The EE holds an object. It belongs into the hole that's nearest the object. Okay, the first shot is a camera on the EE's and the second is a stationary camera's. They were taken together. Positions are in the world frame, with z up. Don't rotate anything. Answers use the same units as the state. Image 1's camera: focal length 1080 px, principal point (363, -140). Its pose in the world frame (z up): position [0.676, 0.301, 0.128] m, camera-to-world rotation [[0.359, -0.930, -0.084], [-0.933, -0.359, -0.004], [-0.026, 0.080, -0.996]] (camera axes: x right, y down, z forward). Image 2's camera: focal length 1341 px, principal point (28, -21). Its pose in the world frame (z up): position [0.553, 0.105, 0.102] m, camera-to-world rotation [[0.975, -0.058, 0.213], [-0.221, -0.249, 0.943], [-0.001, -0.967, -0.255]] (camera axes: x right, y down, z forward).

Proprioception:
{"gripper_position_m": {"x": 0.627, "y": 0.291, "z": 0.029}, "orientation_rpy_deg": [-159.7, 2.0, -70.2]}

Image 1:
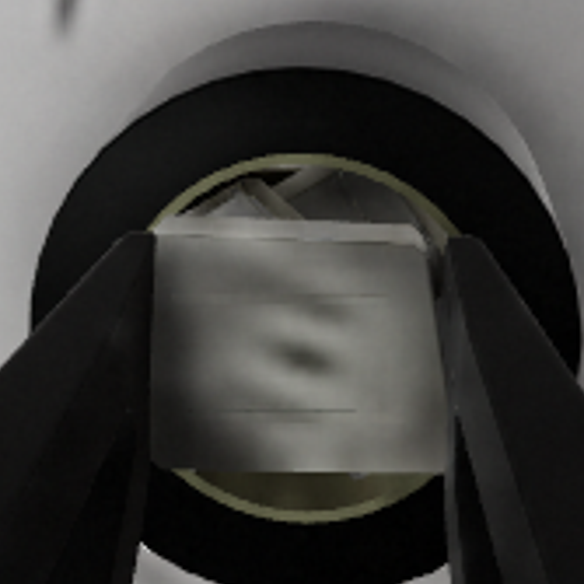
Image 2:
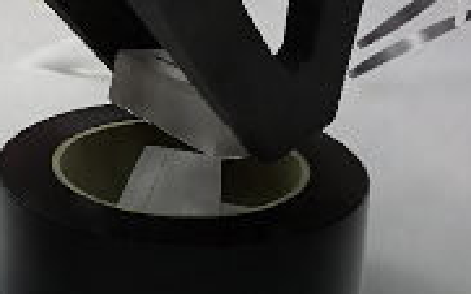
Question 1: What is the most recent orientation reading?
[-159.7, 2.0, -70.2]
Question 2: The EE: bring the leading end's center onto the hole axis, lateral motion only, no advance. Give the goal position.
{"x": 0.623, "y": 0.290, "z": 0.029}
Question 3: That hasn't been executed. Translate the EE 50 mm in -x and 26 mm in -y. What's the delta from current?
{"x": -0.050, "y": -0.026, "z": 0.000}
